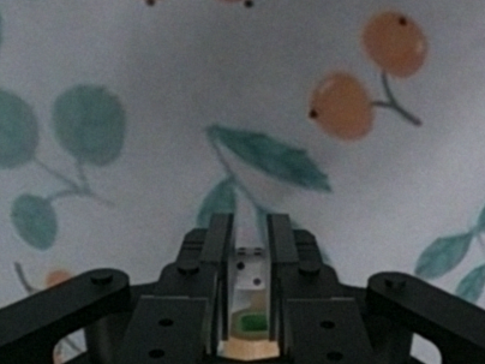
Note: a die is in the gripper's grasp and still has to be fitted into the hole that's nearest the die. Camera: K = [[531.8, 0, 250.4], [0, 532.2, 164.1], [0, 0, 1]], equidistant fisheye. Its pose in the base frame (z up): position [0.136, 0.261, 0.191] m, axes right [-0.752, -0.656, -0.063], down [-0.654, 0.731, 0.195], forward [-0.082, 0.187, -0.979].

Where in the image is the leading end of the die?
(249, 285)
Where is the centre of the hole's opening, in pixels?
(258, 322)
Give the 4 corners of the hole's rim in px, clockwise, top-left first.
(242, 315), (276, 313), (275, 330), (238, 331)
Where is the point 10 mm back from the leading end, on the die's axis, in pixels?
(249, 254)
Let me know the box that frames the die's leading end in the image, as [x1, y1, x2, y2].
[231, 278, 267, 291]
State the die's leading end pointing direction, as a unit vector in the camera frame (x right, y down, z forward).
[-0.01, 0.99, 0.13]
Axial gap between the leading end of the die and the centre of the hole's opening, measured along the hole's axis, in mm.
16 mm
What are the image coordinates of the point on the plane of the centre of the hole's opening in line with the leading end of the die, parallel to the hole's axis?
(253, 329)
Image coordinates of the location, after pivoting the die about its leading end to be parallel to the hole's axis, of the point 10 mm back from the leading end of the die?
(247, 254)
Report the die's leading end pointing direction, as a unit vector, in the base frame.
[-0.65, 0.75, 0.06]
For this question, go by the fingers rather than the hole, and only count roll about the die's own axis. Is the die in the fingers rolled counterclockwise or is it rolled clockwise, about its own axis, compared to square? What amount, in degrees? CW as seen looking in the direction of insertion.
2 degrees clockwise
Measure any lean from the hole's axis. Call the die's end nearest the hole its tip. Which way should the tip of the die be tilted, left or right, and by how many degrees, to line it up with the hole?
Right, 5 degrees
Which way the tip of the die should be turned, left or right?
It should be turned to the right.
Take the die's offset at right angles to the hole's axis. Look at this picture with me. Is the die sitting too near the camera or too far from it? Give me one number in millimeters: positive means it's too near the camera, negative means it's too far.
+5 mm
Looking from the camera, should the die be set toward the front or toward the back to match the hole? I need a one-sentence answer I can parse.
It should be set toward the back.
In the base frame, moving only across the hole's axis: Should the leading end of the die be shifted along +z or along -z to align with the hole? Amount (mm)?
5 mm -z
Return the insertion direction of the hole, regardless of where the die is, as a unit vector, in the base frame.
[-0.71, 0.70, 0.00]
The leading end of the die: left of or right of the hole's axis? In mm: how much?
2 mm left
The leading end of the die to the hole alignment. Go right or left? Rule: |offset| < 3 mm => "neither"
neither
